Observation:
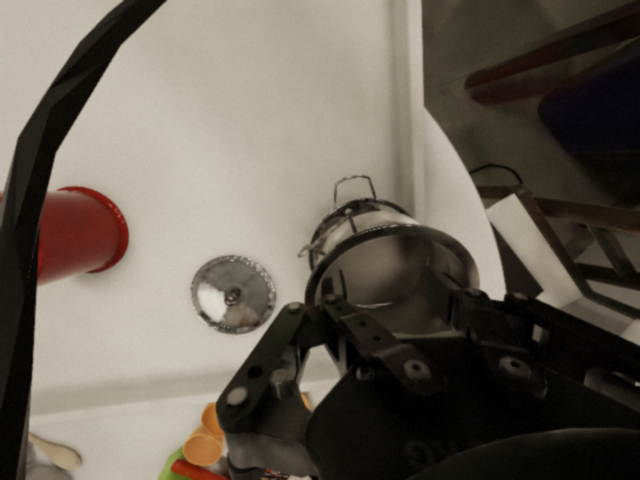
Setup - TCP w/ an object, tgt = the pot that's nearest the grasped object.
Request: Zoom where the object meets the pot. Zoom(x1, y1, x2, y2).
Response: zoom(260, 140, 470, 350)
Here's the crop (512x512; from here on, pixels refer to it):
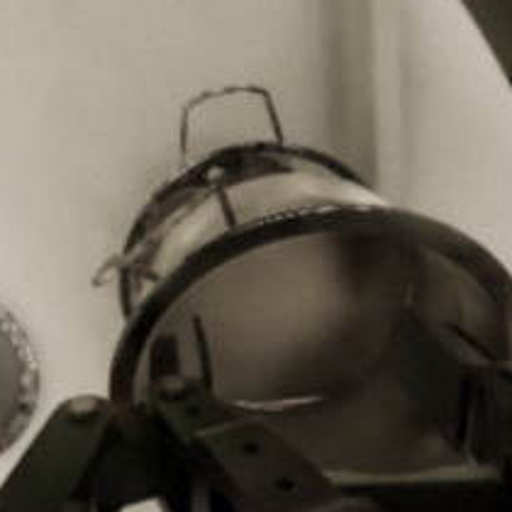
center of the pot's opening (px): [262, 286]
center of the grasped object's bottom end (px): [280, 300]
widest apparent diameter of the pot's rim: 268 px
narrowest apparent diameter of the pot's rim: 254 px
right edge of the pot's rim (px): [394, 285]
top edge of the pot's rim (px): [267, 151]
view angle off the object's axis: 35 deg
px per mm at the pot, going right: 3.0
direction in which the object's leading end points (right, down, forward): [0.00, -0.45, 0.89]
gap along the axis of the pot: 17 mm
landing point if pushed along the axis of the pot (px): [267, 285]
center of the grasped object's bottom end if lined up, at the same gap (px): [274, 301]
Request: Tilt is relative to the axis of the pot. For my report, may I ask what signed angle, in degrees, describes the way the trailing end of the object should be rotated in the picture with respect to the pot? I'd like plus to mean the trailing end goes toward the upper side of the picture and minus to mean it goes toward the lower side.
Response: +16°
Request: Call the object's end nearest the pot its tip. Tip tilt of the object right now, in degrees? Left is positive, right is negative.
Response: -2°
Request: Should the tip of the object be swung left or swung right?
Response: It should be swung left.
